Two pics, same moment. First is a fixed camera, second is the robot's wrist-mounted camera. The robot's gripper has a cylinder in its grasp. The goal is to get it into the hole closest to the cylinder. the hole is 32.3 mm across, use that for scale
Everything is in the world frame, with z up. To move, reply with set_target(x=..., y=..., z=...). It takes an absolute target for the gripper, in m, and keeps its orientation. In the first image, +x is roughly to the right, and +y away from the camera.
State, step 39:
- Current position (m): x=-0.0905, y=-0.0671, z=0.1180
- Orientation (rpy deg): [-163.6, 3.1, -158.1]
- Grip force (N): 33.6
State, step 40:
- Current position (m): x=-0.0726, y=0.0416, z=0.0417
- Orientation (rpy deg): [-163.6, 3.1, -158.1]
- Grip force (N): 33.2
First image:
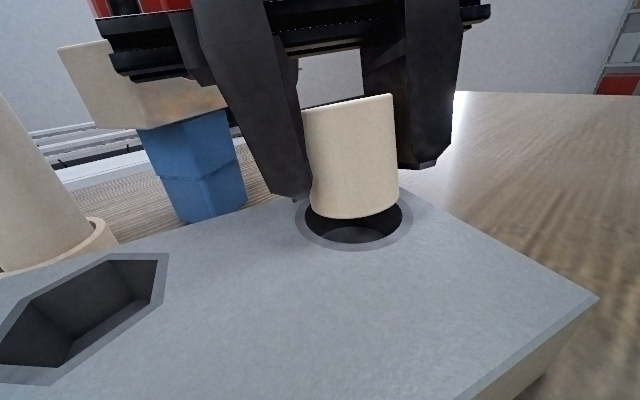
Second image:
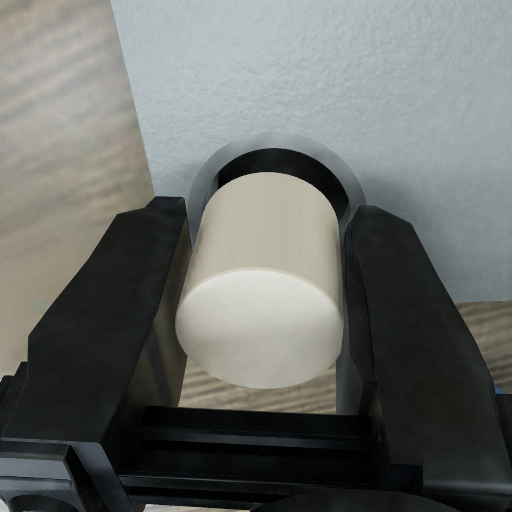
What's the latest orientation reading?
[-163.6, 3.1, -158.1]

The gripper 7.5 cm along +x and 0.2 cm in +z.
set_target(x=0.0024, y=0.0416, z=0.0437)

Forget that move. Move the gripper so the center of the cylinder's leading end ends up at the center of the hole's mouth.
set_target(x=-0.0733, y=0.0412, z=0.0370)

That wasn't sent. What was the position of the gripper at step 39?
x=-0.0905, y=-0.0671, z=0.1180
